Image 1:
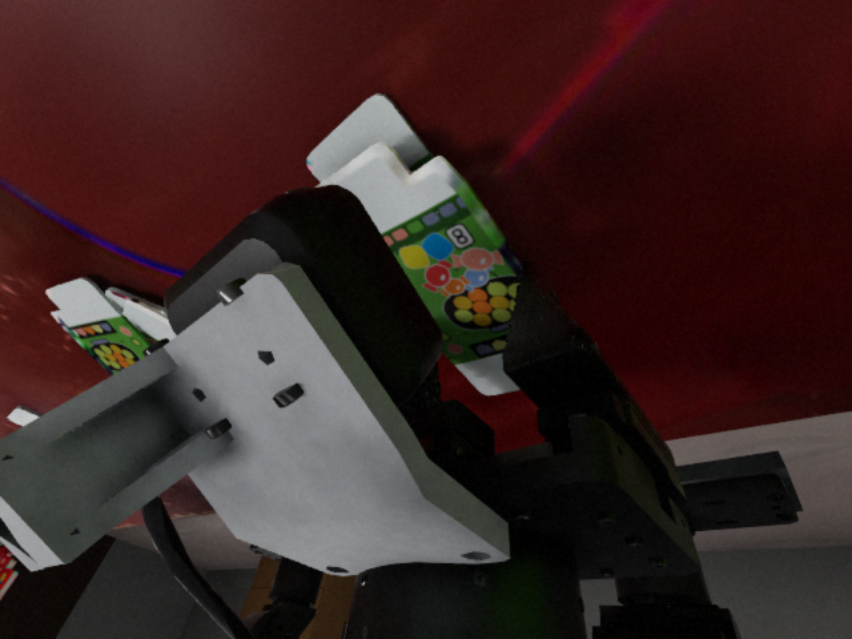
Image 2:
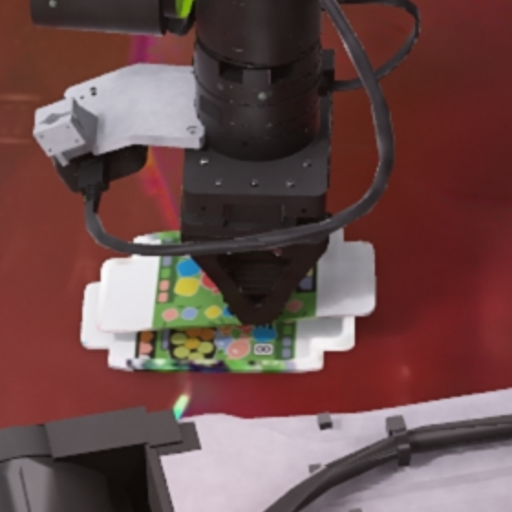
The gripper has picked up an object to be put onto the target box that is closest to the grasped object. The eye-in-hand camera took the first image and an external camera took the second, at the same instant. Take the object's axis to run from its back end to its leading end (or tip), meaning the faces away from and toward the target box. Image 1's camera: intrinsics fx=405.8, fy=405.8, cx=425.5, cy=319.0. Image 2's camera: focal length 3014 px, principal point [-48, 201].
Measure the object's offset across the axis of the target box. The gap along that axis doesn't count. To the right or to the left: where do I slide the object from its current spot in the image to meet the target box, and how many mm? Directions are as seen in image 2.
To the left, 10 mm
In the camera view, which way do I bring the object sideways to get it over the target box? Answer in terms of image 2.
To the left
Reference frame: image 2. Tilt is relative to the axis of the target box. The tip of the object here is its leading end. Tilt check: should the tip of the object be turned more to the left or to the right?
left
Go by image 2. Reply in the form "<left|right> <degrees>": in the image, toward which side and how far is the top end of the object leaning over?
left 5.6
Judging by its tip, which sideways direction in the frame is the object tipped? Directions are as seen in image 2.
Right
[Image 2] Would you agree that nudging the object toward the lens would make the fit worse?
No
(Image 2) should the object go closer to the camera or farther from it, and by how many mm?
closer to the camera, 11 mm
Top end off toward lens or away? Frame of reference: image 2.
toward
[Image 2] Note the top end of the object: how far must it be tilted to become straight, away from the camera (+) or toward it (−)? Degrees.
5.5°
